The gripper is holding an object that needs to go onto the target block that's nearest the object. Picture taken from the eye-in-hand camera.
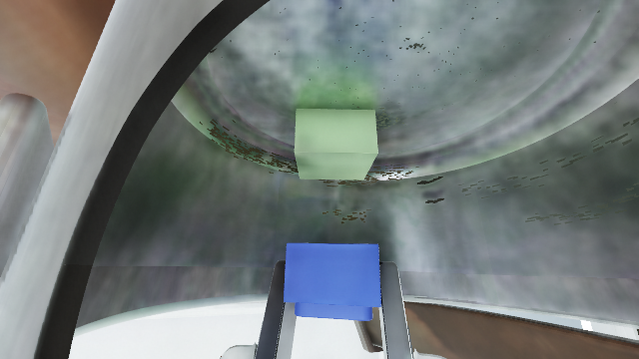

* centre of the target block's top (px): [333, 168]
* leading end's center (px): [336, 245]
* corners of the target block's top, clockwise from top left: [293, 151], [379, 152], [364, 180], [299, 180]
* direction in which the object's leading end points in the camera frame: [0.02, -0.96, 0.28]
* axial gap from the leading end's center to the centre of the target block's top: 32 mm
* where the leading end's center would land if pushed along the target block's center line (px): [335, 169]
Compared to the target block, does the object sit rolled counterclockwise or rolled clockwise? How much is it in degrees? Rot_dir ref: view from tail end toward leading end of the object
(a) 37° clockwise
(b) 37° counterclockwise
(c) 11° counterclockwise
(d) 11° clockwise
c
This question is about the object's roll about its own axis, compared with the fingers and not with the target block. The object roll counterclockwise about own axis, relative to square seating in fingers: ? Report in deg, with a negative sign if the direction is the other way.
2
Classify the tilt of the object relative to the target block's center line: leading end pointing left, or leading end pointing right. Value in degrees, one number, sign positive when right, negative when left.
1
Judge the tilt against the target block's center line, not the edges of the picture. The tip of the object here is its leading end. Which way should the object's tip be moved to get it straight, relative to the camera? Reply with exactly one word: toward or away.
away
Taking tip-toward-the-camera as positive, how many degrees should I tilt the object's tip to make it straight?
-3 degrees
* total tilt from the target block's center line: 3°
